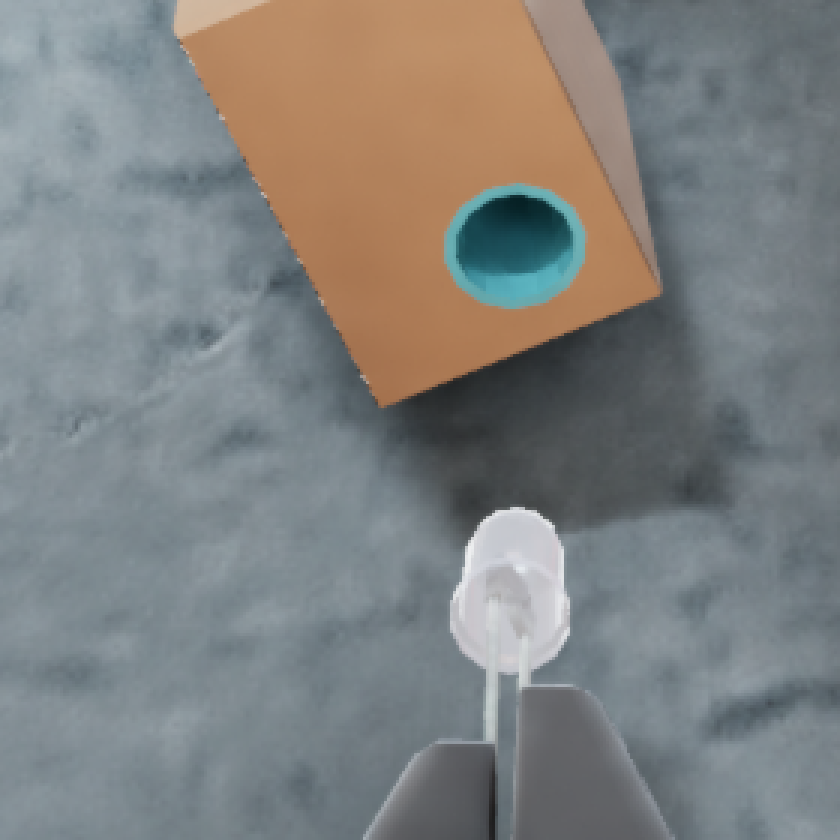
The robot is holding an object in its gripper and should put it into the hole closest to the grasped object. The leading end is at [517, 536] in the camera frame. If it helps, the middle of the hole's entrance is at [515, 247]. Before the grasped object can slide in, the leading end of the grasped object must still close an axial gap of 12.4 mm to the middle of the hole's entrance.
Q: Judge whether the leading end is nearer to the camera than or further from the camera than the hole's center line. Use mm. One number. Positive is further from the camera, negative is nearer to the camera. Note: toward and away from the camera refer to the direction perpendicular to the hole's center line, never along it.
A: 9.6
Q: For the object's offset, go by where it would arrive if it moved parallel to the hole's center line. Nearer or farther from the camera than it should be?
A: farther
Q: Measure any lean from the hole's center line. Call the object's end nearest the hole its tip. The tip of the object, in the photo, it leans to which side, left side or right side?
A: right
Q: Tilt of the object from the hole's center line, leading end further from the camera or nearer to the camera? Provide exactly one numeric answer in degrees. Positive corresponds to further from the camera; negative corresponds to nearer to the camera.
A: 9
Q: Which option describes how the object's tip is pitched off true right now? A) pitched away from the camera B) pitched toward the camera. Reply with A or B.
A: A
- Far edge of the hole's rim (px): [519, 298]
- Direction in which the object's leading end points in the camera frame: [0.01, -0.25, 0.97]
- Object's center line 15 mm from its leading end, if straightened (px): [534, 734]
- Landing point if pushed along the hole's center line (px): [505, 402]
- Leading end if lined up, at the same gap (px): [528, 371]
